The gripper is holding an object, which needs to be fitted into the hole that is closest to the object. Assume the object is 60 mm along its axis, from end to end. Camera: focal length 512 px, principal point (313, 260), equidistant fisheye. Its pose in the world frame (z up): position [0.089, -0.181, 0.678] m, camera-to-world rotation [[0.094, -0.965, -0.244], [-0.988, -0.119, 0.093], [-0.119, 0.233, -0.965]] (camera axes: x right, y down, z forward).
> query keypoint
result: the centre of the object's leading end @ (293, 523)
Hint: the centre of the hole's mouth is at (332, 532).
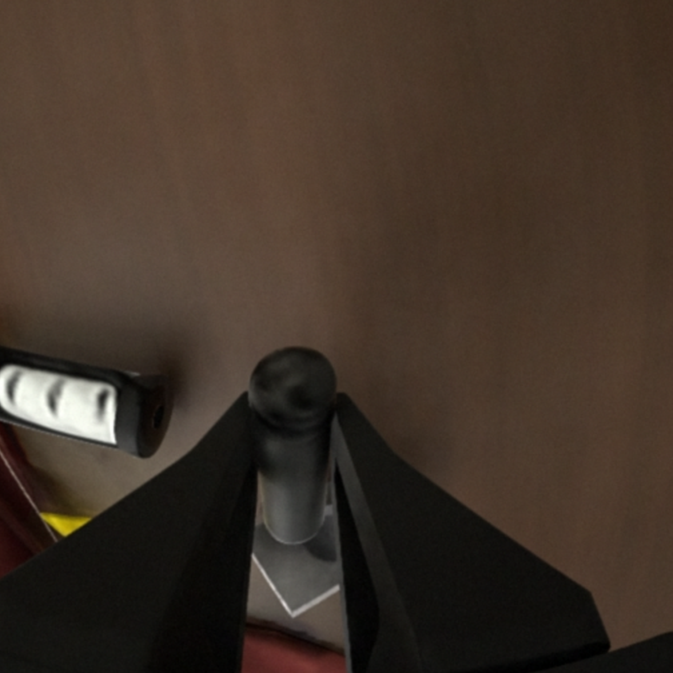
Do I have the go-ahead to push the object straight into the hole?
No. Tilt the object's rear end 15° toward the bottom of the picture, pivoting on its leading end. Move the object 11 mm to the right and 2 mm toward the bottom of the picture. Then push it straight in.
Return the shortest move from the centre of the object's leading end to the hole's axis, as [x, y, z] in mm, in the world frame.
[-0.1, -10.9, 0.1]
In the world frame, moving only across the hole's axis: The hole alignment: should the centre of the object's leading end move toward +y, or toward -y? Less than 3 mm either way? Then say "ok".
-y
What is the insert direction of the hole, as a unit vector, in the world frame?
[-0.84, 0.00, -0.54]
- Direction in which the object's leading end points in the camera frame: [-0.02, 0.85, 0.52]
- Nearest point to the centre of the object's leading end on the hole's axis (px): (333, 530)
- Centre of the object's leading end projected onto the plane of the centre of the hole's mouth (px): (293, 526)
